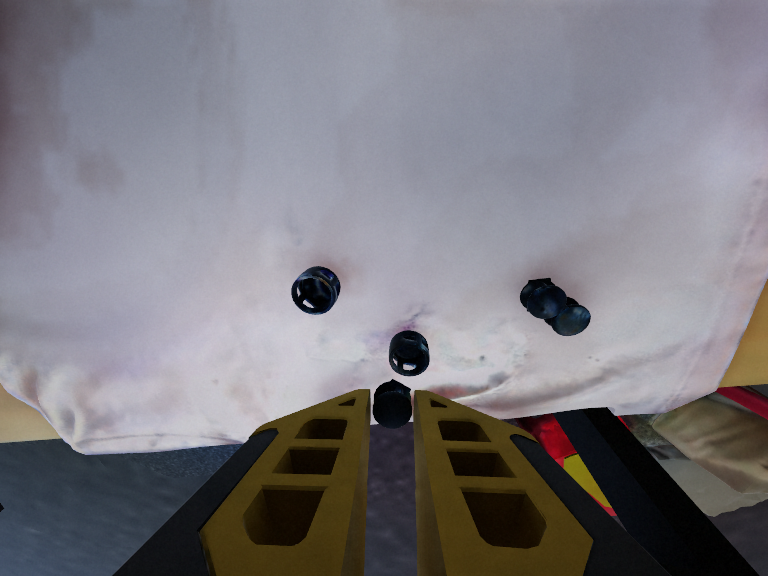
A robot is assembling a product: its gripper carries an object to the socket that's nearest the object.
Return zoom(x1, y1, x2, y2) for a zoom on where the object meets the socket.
zoom(340, 320, 460, 440)
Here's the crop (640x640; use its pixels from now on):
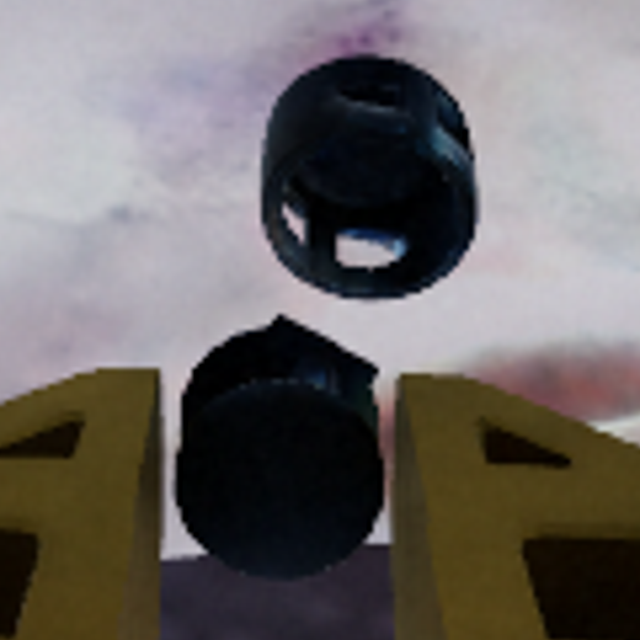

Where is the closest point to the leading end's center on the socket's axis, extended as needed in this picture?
(374, 361)

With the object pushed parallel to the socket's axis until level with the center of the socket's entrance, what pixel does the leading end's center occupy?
(285, 269)

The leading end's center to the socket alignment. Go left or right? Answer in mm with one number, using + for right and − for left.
+6.2

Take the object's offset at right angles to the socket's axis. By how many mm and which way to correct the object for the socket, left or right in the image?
6.2 mm right

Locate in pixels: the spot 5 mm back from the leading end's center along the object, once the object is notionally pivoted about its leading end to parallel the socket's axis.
(276, 477)

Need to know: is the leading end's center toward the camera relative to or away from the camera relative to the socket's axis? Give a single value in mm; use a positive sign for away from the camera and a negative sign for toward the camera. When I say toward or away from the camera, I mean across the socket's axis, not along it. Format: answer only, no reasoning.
+4.9

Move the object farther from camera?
No

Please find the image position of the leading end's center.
(278, 415)

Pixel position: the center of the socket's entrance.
(369, 219)

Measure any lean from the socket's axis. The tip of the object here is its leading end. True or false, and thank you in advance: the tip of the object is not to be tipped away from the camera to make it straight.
True

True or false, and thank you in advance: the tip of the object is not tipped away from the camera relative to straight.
False

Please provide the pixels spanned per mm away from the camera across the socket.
10.9
